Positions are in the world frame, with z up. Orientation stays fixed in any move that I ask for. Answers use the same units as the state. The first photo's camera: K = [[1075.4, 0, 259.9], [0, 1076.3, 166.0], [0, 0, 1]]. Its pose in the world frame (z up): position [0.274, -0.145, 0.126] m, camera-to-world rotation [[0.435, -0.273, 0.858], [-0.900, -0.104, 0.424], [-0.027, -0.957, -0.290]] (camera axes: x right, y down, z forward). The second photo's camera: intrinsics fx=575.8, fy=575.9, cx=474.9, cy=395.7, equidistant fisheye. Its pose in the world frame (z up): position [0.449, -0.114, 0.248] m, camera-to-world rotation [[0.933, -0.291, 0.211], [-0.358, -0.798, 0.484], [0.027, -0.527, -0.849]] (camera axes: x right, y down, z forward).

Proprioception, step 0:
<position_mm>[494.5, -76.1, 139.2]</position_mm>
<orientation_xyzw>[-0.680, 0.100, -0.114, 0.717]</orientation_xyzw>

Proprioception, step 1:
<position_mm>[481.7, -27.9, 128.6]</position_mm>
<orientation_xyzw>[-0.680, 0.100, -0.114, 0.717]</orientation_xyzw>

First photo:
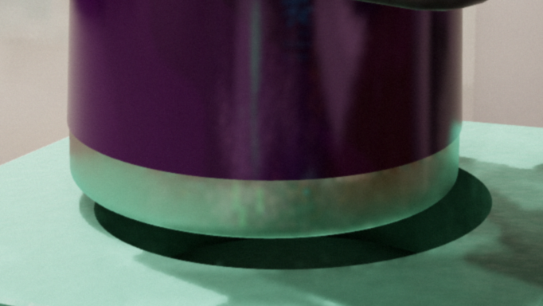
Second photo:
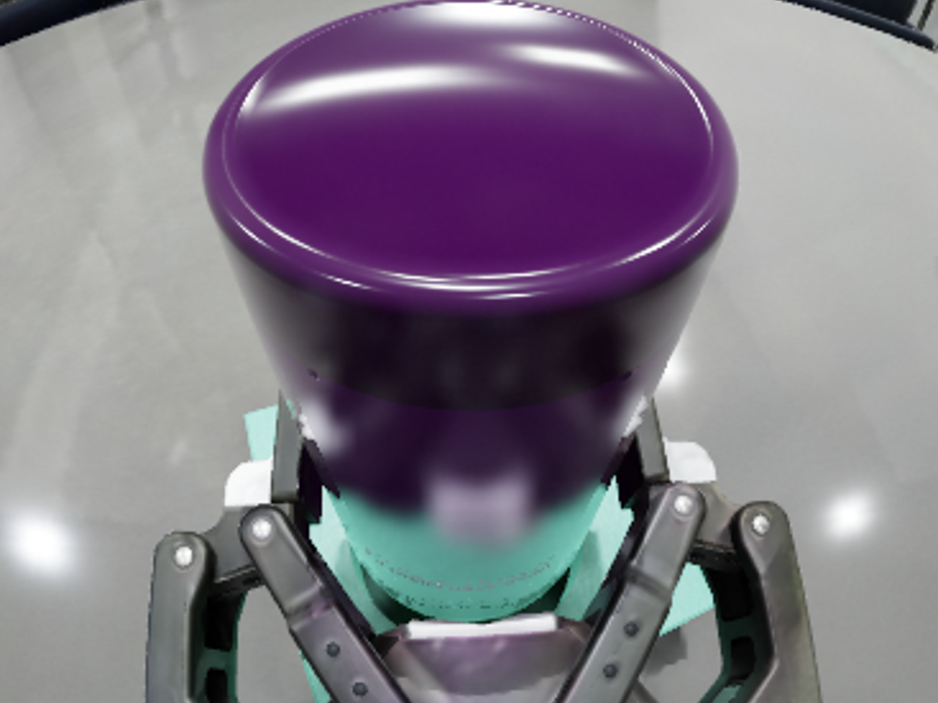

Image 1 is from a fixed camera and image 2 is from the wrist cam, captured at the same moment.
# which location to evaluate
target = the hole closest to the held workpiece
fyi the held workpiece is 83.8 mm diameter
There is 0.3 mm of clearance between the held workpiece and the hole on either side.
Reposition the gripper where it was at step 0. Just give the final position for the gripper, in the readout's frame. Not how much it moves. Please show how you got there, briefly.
Now at [481.7, -27.9, 128.6]
Move by [12.8, -48.2, 10.6]
x: 481.7 + 12.8 = 494.5
y: -27.9 - 48.2 = -76.1
z: 128.6 + 10.6 = 139.2
So: [494.5, -76.1, 139.2]

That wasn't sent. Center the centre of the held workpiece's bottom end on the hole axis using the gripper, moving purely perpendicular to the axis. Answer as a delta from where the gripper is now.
[-2.3, -7.6, 0.0]
